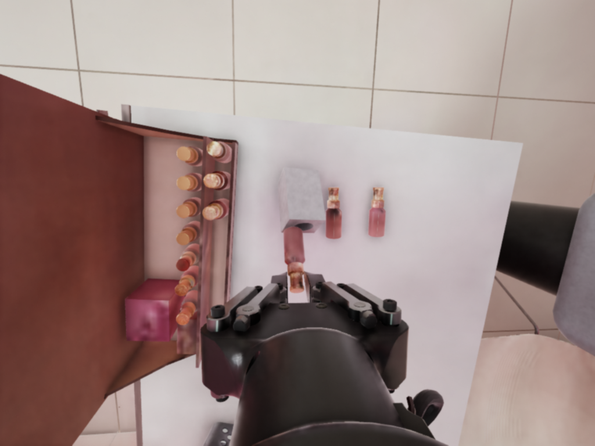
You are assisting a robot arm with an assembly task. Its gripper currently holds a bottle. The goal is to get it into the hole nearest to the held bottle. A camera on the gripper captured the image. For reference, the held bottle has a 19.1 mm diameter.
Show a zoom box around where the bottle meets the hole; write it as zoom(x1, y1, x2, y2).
zoom(240, 180, 360, 300)
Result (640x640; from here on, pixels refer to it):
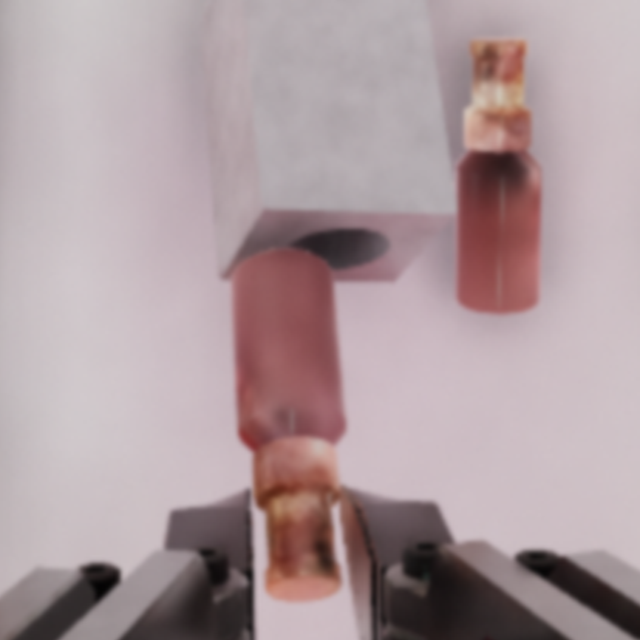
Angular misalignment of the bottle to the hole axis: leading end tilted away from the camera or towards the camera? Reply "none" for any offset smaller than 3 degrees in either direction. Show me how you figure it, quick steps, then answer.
If it were straight, the bottle would be seen about 69° from end-on
It's seen about 59° from end-on
Its tail end leans 69 - 59 = 10° towards the camera, so its leading end points away from the camera
=> away
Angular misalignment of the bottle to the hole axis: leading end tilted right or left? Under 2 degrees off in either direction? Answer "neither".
neither
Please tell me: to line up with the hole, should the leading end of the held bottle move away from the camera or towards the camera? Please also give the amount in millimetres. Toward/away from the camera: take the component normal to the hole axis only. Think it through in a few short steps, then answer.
Leading end at (281, 271), hole at (337, 250)
Gap along the axis ≈ 4.3 mm
Pushed straight in, it lands at (279, 250)
Its miss has a component of 5.9 px towards the camera
Scale that way ≈ 2.02 px/mm
Offset = 5.9 / 2.02 = 2.9 mm
=> 2.9 mm away
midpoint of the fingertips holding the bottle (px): (295, 500)
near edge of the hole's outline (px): (335, 228)
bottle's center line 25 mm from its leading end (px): (290, 395)
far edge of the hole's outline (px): (338, 269)
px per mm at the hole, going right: 5.4
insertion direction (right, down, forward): [-0.09, -0.92, 0.39]
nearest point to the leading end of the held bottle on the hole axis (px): (339, 271)
